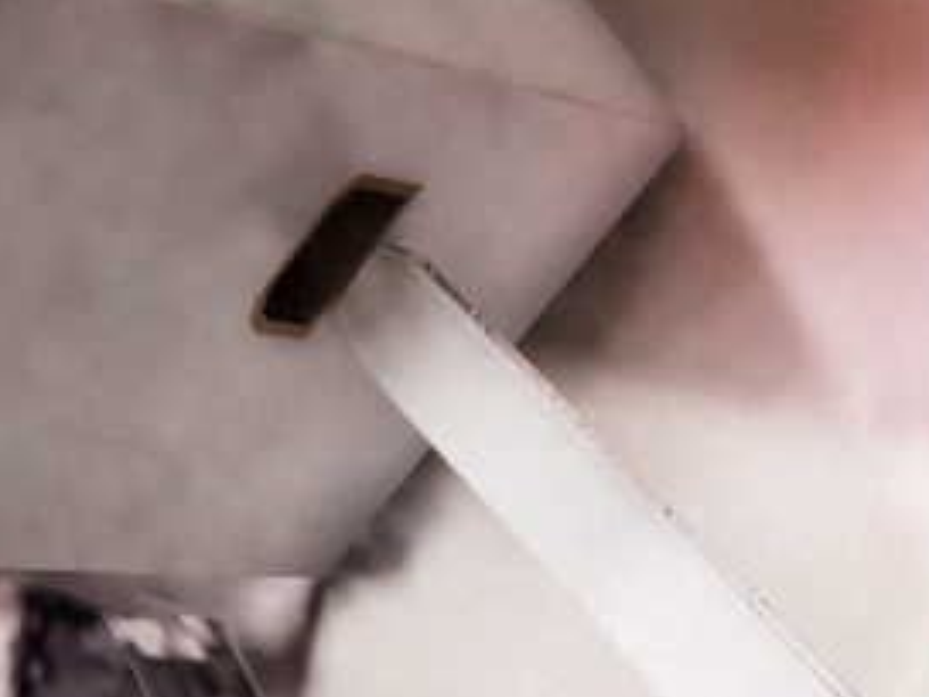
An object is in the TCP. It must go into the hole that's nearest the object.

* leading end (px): (360, 280)
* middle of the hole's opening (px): (327, 257)
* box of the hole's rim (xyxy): [263, 189, 407, 325]
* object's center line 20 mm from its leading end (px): (553, 483)
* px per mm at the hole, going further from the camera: 8.5
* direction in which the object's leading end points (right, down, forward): [-0.65, -0.69, 0.31]
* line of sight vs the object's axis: 63 degrees
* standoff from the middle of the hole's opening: 1 mm
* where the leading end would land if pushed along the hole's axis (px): (356, 274)
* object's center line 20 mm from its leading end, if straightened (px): (514, 498)
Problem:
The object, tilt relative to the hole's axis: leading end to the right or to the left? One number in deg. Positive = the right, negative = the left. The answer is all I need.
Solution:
-8
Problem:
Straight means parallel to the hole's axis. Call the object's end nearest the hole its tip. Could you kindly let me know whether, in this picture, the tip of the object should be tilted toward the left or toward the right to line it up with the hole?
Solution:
The tip should be tilted toward the right.
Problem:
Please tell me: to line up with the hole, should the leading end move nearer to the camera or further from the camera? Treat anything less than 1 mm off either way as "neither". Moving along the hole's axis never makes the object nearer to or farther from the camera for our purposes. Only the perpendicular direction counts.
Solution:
nearer
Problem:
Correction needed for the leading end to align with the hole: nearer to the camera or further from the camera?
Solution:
nearer
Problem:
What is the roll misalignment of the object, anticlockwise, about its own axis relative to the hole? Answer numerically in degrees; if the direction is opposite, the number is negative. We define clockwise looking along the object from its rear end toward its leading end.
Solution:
-1
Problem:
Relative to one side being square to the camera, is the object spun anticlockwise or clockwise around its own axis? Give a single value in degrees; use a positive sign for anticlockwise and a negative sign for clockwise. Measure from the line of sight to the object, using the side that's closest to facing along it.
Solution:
+24
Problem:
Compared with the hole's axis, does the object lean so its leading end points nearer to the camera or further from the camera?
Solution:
nearer
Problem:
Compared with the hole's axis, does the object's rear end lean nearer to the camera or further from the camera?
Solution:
further
